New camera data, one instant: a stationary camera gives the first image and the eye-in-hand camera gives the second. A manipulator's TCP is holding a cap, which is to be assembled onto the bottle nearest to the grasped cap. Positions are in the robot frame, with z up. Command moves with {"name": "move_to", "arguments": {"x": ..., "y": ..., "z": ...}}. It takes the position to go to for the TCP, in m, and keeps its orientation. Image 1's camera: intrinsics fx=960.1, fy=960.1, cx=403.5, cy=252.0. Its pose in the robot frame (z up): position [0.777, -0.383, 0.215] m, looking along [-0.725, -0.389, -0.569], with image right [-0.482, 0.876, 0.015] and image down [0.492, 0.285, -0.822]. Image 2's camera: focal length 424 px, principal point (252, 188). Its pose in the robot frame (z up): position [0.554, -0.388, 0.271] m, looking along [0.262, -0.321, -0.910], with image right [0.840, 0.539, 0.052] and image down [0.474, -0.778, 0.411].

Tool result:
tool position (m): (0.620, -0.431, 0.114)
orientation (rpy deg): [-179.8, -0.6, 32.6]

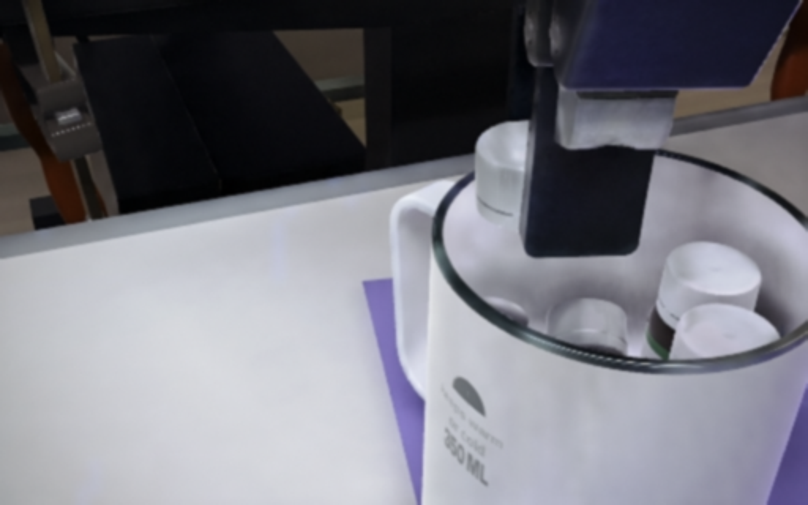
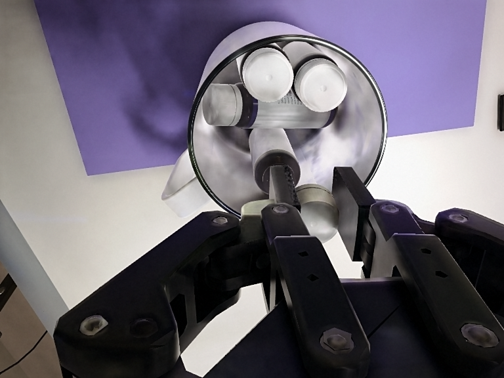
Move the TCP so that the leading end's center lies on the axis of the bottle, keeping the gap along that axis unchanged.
{"name": "move_to", "arguments": {"x": 0.615, "y": -0.439, "z": 0.114}}
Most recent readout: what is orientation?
[-179.8, -0.6, 32.6]
